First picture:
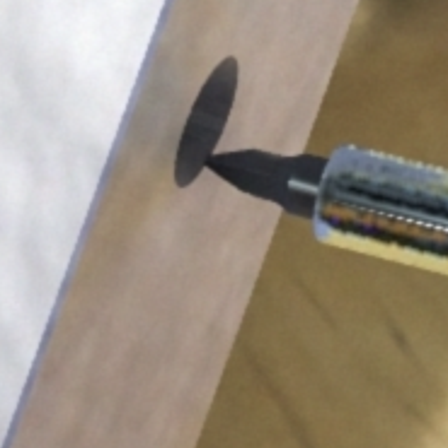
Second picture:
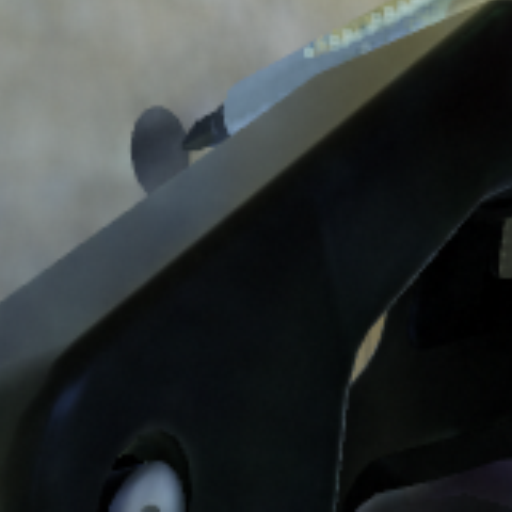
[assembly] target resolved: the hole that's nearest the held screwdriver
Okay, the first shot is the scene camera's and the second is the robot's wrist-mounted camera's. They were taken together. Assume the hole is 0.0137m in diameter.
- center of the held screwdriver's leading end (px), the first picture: (205, 160)
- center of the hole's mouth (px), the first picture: (207, 121)
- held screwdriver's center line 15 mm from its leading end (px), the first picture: (352, 197)
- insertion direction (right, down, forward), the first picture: [-0.91, -0.33, 0.26]
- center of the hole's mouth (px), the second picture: (161, 152)
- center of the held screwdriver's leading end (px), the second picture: (183, 146)
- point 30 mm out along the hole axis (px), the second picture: (323, 61)
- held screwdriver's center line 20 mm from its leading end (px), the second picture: (280, 95)
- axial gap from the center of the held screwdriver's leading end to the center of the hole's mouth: 1 mm
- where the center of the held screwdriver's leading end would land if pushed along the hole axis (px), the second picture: (176, 150)
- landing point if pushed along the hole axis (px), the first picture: (192, 155)
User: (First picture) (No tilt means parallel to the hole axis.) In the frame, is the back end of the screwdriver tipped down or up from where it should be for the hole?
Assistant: up
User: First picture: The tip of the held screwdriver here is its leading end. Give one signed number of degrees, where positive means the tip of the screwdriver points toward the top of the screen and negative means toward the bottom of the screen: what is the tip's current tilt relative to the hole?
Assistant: -8
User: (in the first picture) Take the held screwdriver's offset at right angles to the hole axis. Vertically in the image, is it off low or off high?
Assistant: Low
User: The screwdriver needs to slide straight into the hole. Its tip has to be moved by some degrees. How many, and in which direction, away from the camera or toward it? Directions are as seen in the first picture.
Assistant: 3 degrees, toward the camera.
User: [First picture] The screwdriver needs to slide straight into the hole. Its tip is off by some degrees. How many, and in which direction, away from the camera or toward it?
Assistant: 3 degrees, away from the camera.
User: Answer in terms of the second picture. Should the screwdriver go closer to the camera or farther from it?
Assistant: Closer
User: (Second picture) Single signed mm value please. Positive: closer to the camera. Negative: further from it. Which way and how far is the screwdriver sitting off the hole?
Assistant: -3
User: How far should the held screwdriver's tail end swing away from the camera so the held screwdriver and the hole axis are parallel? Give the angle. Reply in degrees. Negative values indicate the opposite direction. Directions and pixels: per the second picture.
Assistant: +8
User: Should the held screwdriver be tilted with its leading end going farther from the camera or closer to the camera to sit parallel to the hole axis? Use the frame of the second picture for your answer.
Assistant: closer
